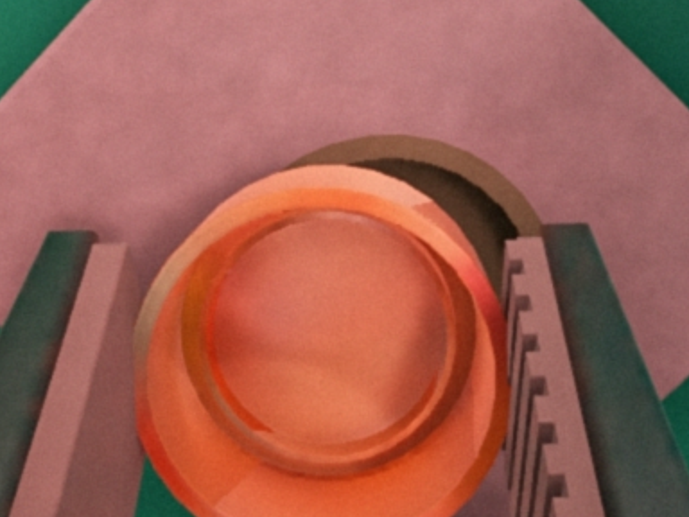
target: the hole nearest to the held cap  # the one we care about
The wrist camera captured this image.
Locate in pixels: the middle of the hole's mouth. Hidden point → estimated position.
[385, 301]

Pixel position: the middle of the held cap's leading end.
[328, 326]

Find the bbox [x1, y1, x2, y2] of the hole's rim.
[237, 159, 535, 437]

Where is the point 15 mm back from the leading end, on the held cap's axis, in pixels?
[325, 376]

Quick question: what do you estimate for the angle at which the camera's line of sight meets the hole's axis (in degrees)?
24°

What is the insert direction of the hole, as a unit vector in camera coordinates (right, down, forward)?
[0.00, -0.21, 0.98]

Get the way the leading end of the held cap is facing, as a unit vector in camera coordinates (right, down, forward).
[0.00, -0.06, 1.00]

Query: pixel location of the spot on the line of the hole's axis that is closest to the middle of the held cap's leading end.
[390, 363]

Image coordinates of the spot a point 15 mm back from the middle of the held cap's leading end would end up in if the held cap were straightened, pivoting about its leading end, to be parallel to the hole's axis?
[325, 403]

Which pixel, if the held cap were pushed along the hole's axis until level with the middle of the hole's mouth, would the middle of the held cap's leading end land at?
[331, 269]

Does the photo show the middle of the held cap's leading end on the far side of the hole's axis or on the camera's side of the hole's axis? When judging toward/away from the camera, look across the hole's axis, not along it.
Camera's side

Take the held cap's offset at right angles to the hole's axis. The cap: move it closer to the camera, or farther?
Farther

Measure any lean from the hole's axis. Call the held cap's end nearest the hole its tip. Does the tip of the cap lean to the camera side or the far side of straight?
It leans to the far side, by 9°.

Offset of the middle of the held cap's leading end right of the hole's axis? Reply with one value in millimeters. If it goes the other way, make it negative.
-6

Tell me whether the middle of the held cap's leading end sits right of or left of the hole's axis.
Left
